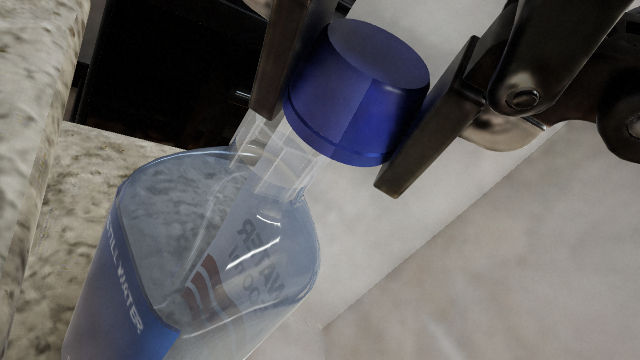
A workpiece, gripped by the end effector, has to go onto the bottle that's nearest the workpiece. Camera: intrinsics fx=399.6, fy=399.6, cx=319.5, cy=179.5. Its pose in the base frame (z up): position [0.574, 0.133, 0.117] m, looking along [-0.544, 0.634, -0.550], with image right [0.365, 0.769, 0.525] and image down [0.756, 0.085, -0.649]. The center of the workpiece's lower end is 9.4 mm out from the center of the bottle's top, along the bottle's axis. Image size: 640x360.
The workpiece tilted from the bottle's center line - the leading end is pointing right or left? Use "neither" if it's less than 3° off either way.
Right
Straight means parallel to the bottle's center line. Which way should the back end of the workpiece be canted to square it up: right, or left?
It should be canted right.
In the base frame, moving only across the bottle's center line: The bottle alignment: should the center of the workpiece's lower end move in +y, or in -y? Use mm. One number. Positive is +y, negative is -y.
-4.9
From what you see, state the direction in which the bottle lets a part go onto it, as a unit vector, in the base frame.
[0.00, 0.00, -1.00]
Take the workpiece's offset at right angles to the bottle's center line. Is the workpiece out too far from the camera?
No
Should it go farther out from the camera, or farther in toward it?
Farther out from the camera, 2.3 mm.
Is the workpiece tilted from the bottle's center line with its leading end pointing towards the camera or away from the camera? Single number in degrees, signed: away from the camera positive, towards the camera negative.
9
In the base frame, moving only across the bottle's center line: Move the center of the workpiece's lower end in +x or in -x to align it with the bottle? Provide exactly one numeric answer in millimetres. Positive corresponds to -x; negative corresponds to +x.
7.9
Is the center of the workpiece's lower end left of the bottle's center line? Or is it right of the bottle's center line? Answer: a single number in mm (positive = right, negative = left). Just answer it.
9.0
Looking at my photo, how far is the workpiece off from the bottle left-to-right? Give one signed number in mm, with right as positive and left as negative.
+9.0 mm
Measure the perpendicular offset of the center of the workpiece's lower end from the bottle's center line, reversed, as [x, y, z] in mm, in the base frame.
[-7.9, -4.9, 0.0]
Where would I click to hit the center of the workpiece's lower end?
[340, 123]
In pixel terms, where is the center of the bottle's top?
[296, 125]
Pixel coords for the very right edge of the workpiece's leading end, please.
[393, 154]
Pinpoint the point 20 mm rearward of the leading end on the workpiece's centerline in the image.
[376, 57]
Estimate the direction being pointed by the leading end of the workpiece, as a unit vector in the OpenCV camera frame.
[-0.37, 0.63, 0.68]
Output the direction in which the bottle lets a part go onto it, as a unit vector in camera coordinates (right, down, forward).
[-0.53, 0.65, 0.55]
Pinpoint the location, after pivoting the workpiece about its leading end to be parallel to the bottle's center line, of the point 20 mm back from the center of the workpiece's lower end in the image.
[388, 59]
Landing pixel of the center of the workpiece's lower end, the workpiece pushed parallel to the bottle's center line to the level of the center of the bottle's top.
[320, 148]
